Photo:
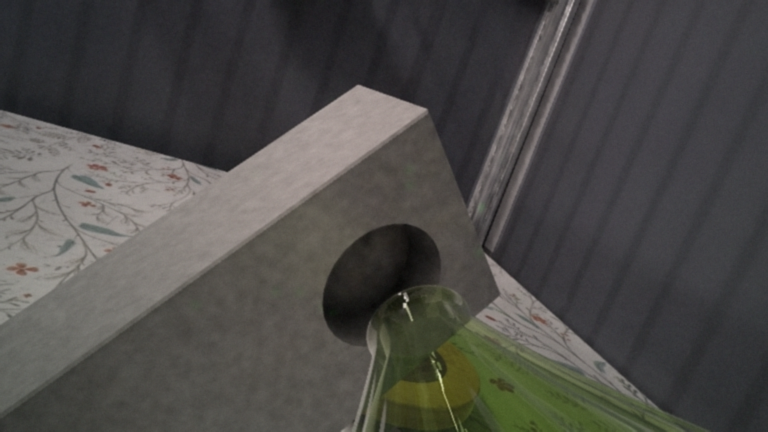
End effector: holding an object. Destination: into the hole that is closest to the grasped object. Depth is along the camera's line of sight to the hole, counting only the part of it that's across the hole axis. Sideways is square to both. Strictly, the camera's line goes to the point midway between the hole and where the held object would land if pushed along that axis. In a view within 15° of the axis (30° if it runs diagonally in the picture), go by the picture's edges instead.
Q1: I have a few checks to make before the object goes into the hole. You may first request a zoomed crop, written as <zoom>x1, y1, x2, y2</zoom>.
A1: <zoom>170, 52, 550, 432</zoom>
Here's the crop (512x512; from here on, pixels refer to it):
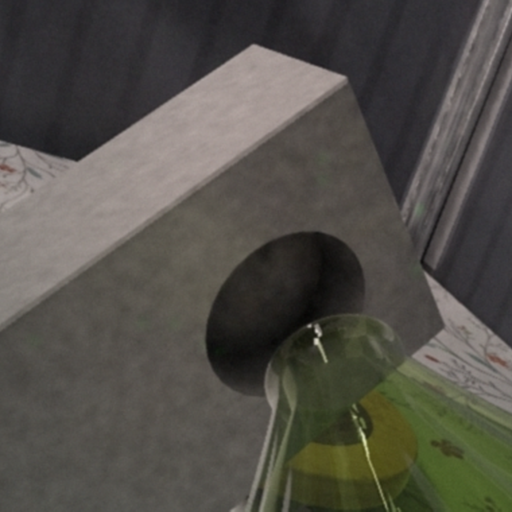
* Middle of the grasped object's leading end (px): (333, 368)
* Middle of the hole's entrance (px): (289, 316)
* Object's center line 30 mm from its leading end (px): (381, 482)
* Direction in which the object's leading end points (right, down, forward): [-0.23, -0.50, 0.83]
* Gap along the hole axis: 13.5 mm
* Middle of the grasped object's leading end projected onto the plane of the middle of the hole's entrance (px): (300, 337)
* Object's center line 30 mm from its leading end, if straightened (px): (427, 455)
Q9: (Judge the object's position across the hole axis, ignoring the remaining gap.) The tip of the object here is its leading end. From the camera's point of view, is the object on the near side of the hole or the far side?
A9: The far side.
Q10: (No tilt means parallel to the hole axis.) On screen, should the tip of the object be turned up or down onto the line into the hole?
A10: down
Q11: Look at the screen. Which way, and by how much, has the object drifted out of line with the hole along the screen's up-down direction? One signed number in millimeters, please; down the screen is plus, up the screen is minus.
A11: +1.7 mm
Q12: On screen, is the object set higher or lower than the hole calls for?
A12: lower
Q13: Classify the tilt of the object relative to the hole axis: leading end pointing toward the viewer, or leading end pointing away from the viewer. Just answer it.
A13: Away
